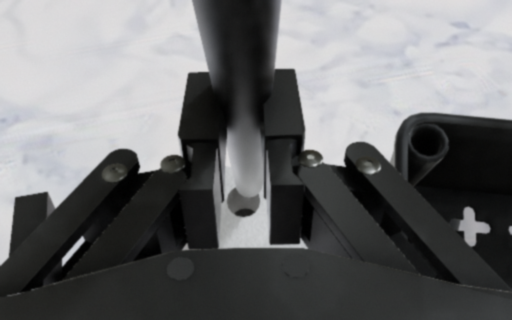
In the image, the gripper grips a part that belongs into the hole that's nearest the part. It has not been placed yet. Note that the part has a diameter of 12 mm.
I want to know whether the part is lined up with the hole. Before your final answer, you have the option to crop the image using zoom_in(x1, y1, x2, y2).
zoom_in(200, 130, 310, 240)
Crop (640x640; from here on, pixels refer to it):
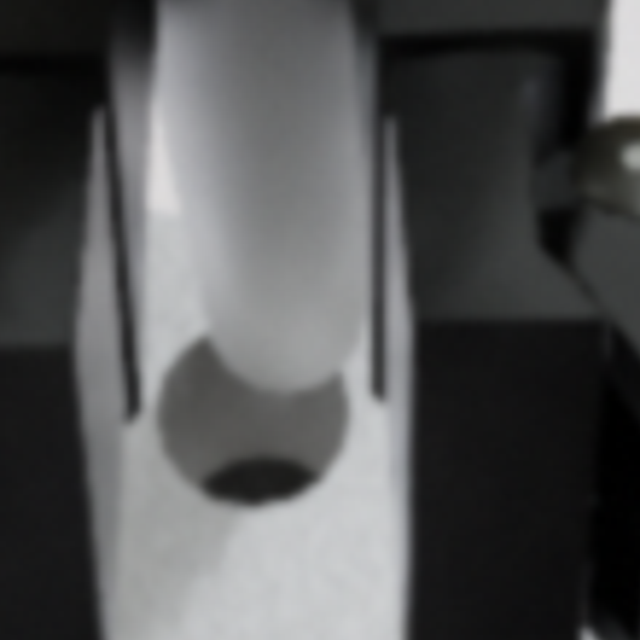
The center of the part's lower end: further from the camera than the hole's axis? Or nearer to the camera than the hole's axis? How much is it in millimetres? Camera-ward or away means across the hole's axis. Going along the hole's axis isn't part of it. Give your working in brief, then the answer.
Lower end at (285,315), hole at (253,412)
Gap along the axis ≈ 14.0 mm
Pushed straight in, it lands at (288,375)
Its miss has a component of 34.3 px further from the camera
Scale that way ≈ 11.75 px/mm
Offset = 34.3 / 11.75 = 2.9 mm
Answer: further, 2.9 mm
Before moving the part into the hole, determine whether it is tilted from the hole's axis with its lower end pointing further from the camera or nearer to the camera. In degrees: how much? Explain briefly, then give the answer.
If it were straight, the part would be seen about 20° from end-on
It's seen about 9° from end-on
Its top leans 20 - 9 = 11° nearer to the camera, so its lower end points further from the camera
Answer: further, 11°
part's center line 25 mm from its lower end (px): (282,260)
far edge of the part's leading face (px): (280,237)
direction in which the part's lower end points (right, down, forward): [0.00, 0.20, 0.98]
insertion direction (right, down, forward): [0.00, 0.39, 0.92]
